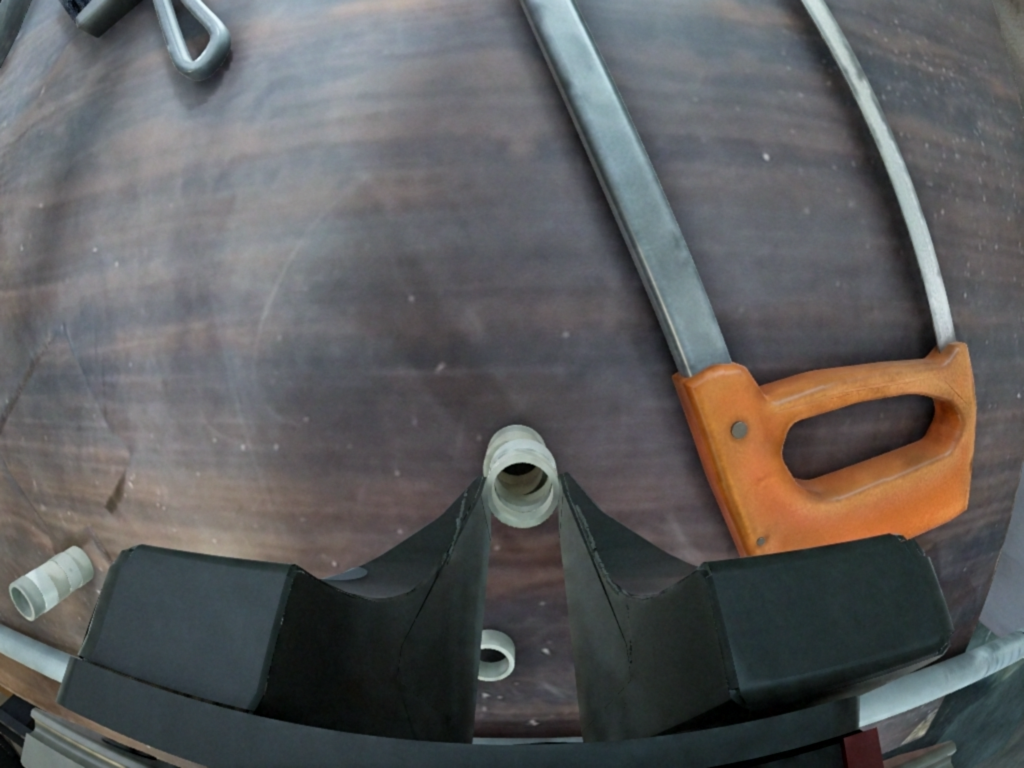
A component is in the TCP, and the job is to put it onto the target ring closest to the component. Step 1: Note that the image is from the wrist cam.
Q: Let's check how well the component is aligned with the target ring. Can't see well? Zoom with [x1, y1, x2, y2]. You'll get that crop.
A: [440, 430, 580, 570]
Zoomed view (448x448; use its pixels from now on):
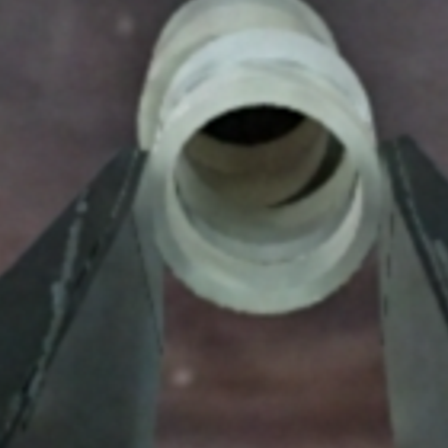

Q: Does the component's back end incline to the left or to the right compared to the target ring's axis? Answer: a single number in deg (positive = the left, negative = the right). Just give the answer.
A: 1

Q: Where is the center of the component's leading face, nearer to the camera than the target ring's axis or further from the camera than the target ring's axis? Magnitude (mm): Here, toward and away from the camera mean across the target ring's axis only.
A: Further, 0.5 mm

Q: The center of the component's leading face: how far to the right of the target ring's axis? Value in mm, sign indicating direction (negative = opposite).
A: 0.1

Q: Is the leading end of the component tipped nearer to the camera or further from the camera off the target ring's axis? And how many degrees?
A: Further, 9°

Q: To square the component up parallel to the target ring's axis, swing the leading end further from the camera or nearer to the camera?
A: Nearer
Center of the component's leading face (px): (265, 175)
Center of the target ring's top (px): (265, 162)
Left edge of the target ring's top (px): (152, 162)
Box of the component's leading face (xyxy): [153, 64, 378, 283]
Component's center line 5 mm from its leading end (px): (264, 187)
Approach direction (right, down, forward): [0.02, -0.17, 0.99]
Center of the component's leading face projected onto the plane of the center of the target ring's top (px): (265, 167)
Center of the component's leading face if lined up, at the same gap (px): (265, 170)
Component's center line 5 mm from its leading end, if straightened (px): (265, 195)
